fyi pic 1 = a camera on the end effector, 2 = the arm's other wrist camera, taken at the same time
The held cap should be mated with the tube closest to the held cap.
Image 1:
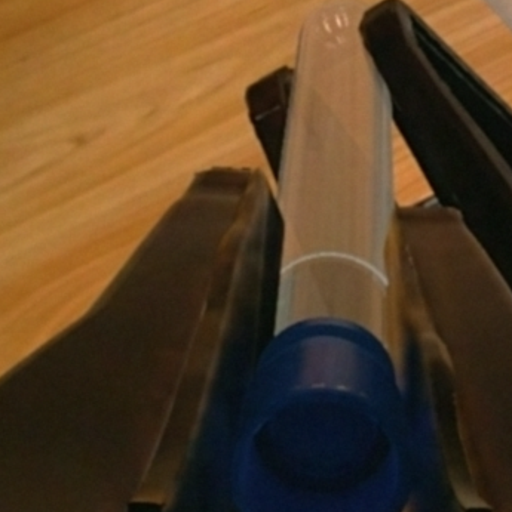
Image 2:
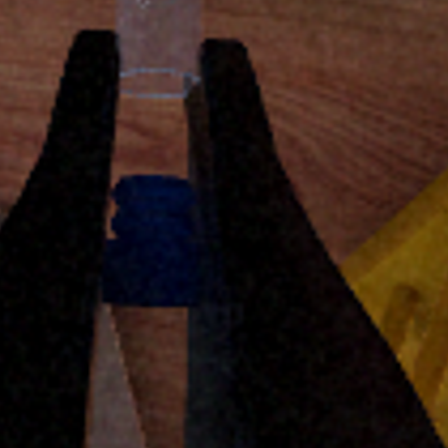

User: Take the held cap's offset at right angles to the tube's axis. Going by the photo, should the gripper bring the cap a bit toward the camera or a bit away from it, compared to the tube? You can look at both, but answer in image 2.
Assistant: A bit toward the camera, 2 mm.
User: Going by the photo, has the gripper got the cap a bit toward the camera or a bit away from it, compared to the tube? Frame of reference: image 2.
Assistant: A bit away from the camera, 2 mm.
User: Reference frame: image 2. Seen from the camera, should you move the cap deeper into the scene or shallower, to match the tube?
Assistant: Shallower
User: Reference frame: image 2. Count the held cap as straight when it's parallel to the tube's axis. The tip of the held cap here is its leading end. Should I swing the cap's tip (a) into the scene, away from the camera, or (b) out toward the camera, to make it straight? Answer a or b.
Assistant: a
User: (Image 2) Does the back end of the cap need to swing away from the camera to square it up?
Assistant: No
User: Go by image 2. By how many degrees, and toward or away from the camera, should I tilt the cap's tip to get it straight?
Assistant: 6 degrees, away from the camera.
